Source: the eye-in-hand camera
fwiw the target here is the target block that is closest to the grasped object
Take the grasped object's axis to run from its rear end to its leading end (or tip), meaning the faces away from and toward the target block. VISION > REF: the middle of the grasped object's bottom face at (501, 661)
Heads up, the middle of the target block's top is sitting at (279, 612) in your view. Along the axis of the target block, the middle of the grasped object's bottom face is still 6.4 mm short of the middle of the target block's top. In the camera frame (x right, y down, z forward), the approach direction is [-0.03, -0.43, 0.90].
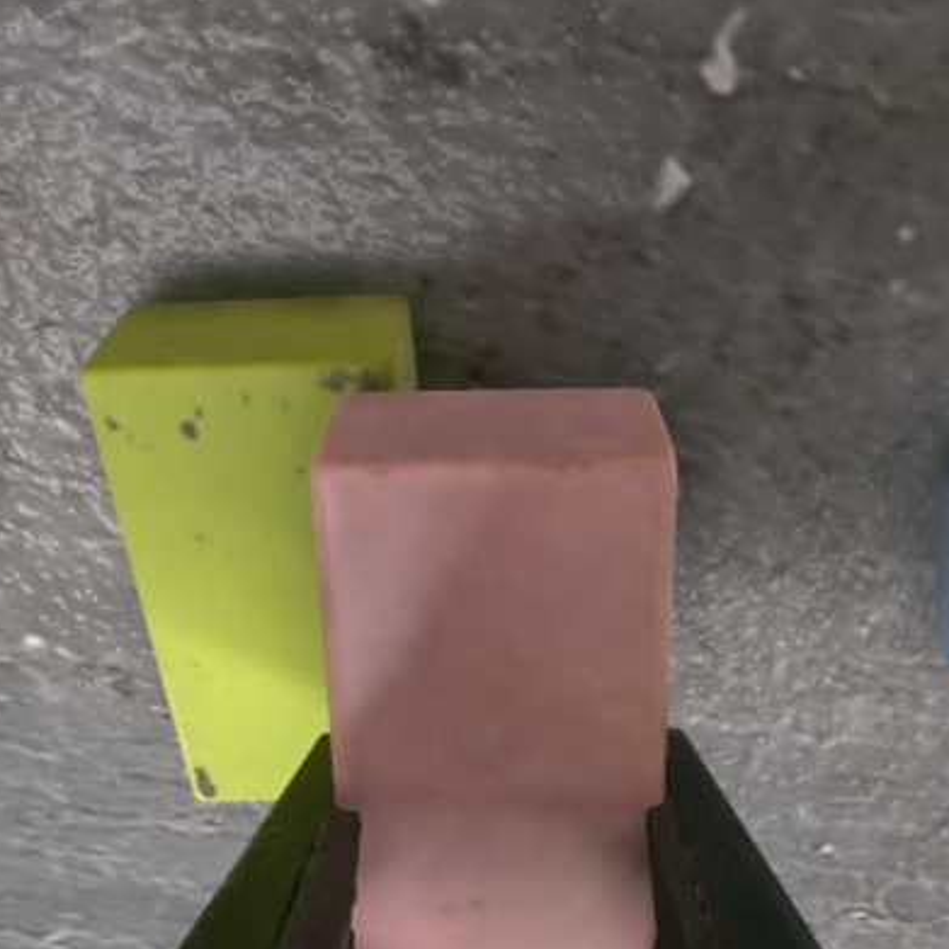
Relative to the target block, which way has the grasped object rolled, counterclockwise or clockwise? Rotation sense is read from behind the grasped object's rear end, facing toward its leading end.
clockwise
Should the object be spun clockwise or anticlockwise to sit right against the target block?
anticlockwise
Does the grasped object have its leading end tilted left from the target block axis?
no
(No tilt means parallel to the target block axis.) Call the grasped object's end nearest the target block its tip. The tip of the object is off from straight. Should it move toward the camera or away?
toward
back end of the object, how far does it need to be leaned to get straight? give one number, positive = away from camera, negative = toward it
+8°
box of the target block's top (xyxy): [67, 357, 441, 810]
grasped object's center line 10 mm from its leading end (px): (499, 732)
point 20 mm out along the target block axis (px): (228, 777)
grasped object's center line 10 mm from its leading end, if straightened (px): (500, 745)
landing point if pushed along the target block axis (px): (501, 615)
